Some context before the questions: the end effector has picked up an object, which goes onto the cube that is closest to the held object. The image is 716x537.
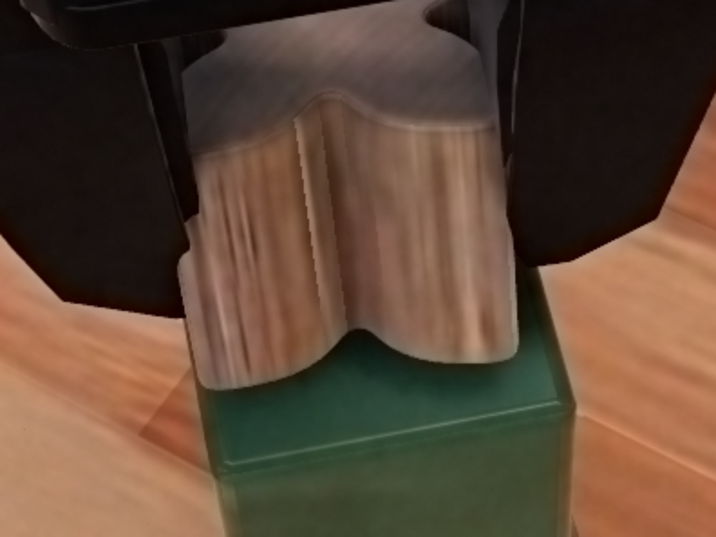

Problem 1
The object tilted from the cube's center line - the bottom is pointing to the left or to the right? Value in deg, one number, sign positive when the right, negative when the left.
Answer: 1
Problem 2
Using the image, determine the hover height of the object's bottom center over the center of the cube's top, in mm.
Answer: 3.6
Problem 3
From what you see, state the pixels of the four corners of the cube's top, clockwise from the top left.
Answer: (156, 178), (498, 114), (581, 408), (211, 479)
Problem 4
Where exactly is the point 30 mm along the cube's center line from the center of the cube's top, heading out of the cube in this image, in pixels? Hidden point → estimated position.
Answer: (340, 46)
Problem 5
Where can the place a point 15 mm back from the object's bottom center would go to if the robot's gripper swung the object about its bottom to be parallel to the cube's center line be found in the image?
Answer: (342, 148)
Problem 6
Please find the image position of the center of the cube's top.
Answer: (361, 289)
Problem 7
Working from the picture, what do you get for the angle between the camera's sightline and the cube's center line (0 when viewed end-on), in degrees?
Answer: 34
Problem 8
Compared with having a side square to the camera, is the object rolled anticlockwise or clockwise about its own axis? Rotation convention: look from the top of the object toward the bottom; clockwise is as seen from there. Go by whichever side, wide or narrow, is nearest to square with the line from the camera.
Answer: clockwise
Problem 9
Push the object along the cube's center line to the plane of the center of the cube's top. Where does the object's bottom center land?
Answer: (355, 290)
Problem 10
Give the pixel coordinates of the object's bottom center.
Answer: (353, 264)
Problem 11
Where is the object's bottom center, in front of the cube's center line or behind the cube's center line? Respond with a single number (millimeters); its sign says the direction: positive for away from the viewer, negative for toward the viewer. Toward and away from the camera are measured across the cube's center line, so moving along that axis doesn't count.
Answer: -0.1
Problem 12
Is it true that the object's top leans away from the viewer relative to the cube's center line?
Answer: yes
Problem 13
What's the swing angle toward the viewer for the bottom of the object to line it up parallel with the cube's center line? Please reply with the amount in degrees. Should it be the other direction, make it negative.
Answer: -10
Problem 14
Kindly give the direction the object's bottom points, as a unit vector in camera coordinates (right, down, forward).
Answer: [0.09, 0.67, 0.74]
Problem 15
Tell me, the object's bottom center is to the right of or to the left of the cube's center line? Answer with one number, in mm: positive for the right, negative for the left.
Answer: -0.5
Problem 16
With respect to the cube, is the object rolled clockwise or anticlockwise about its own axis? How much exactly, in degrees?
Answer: 7 deg clockwise
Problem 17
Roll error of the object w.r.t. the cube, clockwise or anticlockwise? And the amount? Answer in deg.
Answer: 7 deg clockwise
